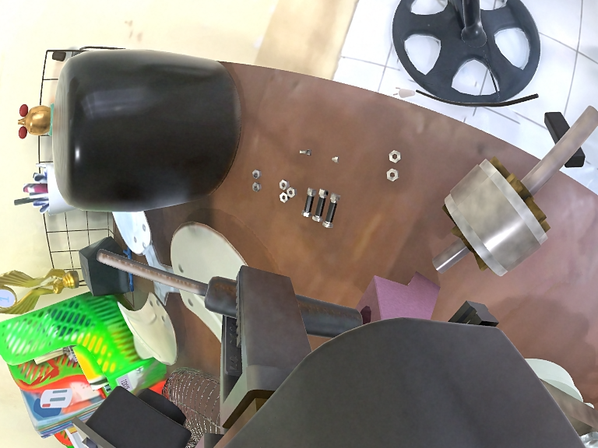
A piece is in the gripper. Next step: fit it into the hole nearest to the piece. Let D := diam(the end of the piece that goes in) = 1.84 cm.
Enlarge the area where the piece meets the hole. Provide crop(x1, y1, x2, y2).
crop(300, 280, 420, 400)
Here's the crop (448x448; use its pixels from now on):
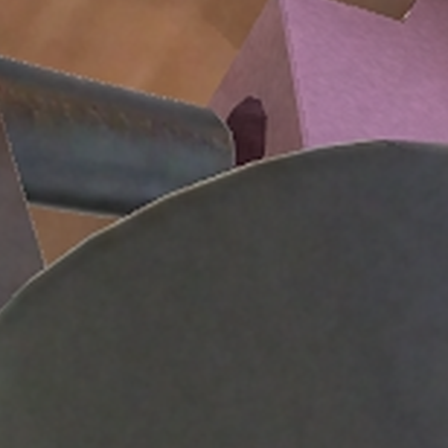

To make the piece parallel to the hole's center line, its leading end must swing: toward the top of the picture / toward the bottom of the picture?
down

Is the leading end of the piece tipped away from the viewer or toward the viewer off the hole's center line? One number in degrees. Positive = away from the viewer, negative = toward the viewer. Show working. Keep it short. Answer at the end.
If it were straight, the piece would be seen about 71° from end-on
It's seen about 55° from end-on
Its rear end leans 71 - 55 = 16° toward the viewer, so its leading end points away from the viewer
Answer: 16

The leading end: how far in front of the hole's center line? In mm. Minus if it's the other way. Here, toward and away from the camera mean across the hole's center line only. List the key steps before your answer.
Leading end at [207, 169], hole at [229, 172]
Gap along the axis ≈ 1.9 mm
Pushed straight in, it lands at [219, 172]
Its miss has a component of 10.0 px away from the viewer
Scale that way ≈ 2.32 px/mm
Offset = 10.0 / 2.32 = 4.3 mm
Answer: -4.3
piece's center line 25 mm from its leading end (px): [54, 141]
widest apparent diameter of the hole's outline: 159 px
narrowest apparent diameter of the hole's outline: 54 px
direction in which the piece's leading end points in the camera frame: [0.90, 0.31, 0.31]
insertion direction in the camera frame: [0.94, 0.33, 0.02]
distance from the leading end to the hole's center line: 4.3 mm
